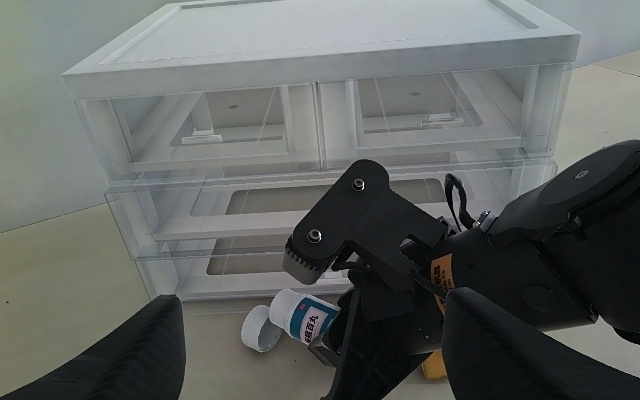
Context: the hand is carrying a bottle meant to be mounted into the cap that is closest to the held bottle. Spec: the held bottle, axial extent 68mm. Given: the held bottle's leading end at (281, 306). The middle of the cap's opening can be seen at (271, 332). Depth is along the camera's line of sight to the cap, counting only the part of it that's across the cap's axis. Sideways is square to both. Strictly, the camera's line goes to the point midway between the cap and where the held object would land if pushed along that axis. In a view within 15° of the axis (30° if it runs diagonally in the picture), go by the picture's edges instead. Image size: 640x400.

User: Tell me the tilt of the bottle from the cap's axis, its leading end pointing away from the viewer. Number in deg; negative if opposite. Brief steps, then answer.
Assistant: If it were straight, the bottle would be seen about 60° from end-on
It's seen about 59° from end-on
Its tail end leans 60 - 59 = 1° toward the viewer, so its leading end points away from the viewer
=> 1

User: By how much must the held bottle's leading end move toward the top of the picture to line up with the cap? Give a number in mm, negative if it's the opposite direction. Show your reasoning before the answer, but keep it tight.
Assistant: Leading end at (281, 306), cap at (271, 332)
Gap along the axis ≈ 2.8 mm
Pushed straight in, it lands at (278, 304)
Its miss has a component of 27.9 px toward the top of the picture
Scale that way ≈ 1.23 px/mm
Offset = 27.9 / 1.23 = 22.7 mm
=> -22.7

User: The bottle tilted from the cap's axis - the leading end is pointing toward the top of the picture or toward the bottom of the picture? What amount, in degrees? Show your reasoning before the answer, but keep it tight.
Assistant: Leading end at (281, 306)
30 mm back along its center line: (309, 319)
If it were straight, that would be at (310, 318)
The difference has a component of 1.3 px toward the bottom of the picture
At about 1.28 px/mm, that's 1.3 / 1.28 = 1.0 mm
Its tail end leans asin(1.0 / 30) = 2° that way, so its leading end points toward the top of the picture
=> up, 2°

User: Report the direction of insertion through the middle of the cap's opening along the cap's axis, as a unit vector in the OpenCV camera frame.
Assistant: [-0.84, -0.23, 0.49]

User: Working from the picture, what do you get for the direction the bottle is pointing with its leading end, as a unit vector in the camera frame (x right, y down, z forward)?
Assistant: [-0.82, -0.25, 0.52]

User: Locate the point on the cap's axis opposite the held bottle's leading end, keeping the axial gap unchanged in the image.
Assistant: (273, 333)
